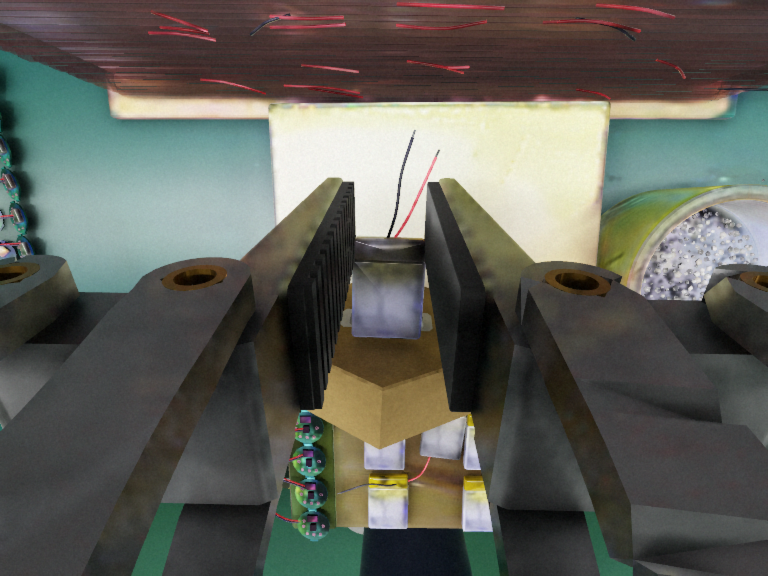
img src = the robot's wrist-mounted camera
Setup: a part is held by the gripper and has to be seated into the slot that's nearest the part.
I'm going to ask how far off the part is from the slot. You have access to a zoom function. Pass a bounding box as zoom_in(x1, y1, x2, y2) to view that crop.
zoom_in(150, 90, 500, 440)
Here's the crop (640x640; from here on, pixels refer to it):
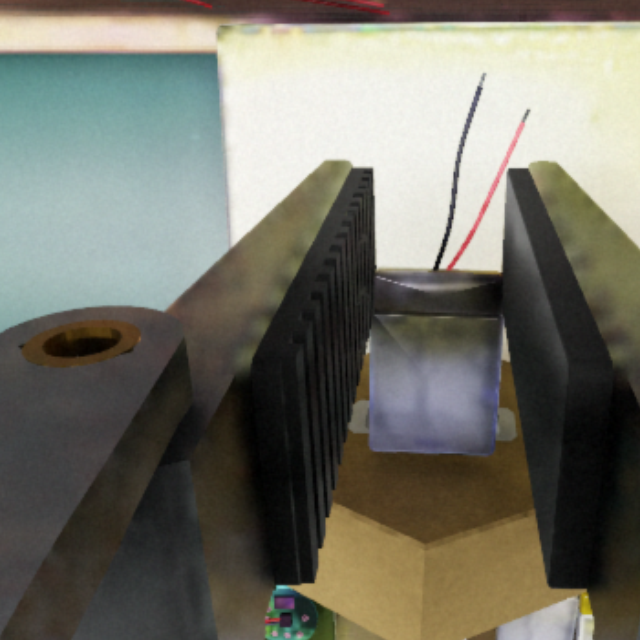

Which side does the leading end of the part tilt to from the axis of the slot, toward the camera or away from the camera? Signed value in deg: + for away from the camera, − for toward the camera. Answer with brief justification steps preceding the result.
If it were straight, the part would be seen about 56° from end-on
It's seen about 64° from end-on
Its rear end leans 64 - 56 = 8° away from the camera, so its leading end points toward the camera
Answer: -8

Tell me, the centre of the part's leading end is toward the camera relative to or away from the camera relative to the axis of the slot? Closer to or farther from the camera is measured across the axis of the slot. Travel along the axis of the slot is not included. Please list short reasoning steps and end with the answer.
Leading end at (431, 448), slot at (432, 419)
Gap along the axis ≈ 1.7 mm
Pushed straight in, it lands at (431, 457)
Its miss has a component of 37.8 px toward the camera
Scale that way ≈ 3.29 px/mm
Offset = 37.8 / 3.29 = 11.5 mm
Answer: toward

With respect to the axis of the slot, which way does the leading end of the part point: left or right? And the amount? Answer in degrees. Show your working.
Leading end at (431, 448)
50 mm back along its center line: (445, 121)
If it were straight, that would be at (448, 127)
The difference has a component of 3.4 px left
At about 7.45 px/mm, that's 3.4 / 7.45 = 0.5 mm
Its rear end leans asin(0.5 / 50) = 1° that way, so its leading end points right
Answer: right, 1°
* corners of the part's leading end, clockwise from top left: (371, 438), (492, 444), (494, 458), (368, 453)
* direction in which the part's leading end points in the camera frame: [-0.04, 0.94, 0.33]
